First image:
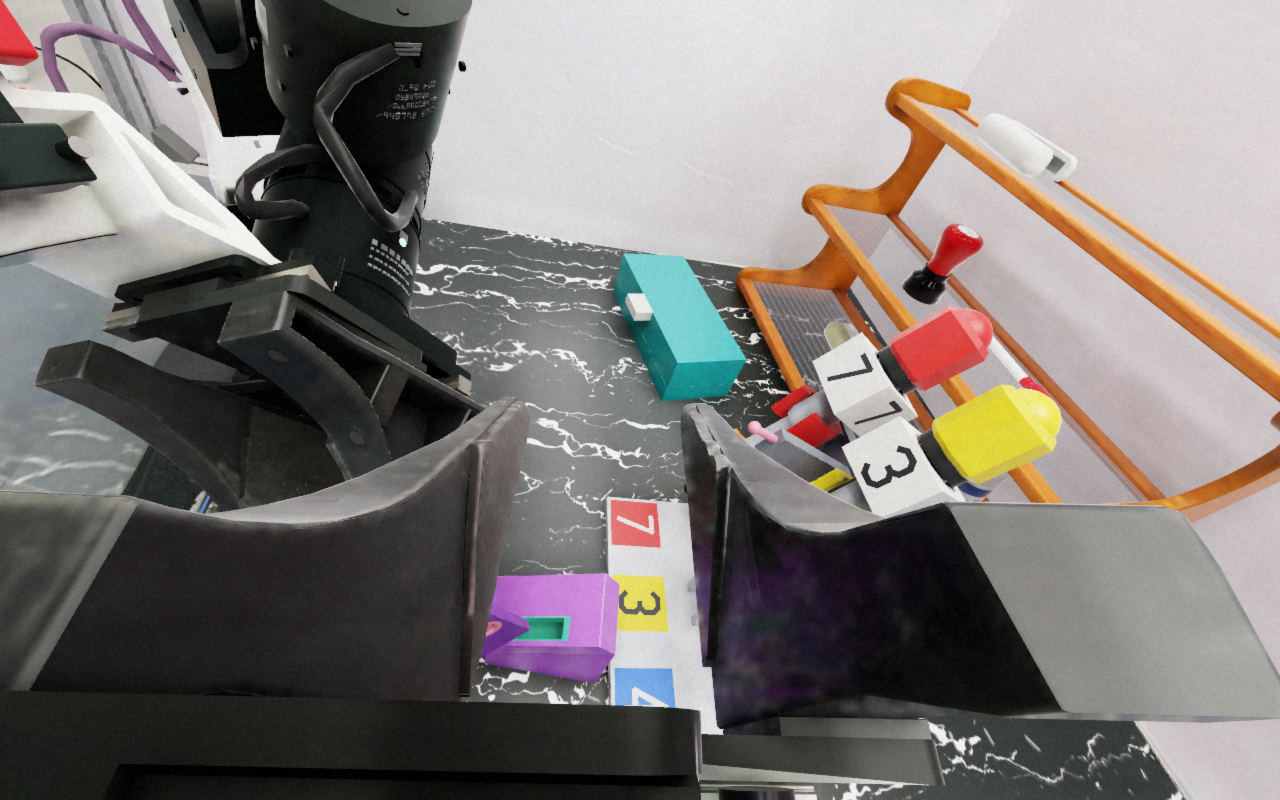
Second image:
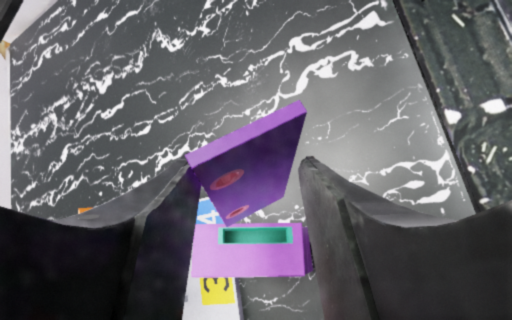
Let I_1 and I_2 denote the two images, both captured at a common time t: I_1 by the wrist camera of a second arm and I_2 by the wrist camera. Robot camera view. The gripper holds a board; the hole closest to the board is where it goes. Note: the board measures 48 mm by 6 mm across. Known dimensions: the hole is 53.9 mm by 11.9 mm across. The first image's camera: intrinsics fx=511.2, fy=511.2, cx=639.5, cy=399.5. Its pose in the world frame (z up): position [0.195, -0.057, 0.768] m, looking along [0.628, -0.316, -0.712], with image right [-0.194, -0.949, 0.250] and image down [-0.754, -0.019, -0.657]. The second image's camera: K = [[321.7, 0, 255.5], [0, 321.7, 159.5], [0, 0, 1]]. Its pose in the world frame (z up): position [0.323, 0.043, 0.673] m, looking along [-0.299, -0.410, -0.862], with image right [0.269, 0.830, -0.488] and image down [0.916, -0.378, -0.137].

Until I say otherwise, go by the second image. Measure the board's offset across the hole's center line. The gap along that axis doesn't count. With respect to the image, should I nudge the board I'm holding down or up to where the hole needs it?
down
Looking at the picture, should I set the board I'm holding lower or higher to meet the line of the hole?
lower
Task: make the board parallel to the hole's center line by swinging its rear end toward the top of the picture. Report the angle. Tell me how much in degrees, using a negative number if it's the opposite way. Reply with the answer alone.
0
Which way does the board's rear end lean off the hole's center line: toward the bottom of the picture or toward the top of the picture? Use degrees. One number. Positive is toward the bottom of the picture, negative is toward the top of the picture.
0
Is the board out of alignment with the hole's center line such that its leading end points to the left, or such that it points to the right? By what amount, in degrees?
0°
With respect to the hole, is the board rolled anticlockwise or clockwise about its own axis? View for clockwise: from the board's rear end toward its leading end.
anticlockwise
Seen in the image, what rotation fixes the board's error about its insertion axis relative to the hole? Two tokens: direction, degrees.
clockwise 28
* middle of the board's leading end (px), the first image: (490, 646)
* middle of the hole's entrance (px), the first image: (522, 628)
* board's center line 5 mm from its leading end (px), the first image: (485, 645)
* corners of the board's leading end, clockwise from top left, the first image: (449, 663), (527, 619), (530, 630), (451, 674)
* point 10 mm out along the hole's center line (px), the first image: (514, 625)
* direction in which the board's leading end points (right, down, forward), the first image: [0.26, 0.54, 0.80]
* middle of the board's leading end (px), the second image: (253, 208)
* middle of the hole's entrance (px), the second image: (255, 235)
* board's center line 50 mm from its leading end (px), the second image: (252, 190)
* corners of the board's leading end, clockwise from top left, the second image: (223, 220), (279, 190), (283, 197), (226, 227)
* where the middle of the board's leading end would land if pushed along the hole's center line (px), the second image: (254, 217)
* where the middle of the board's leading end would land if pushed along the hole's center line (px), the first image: (519, 655)
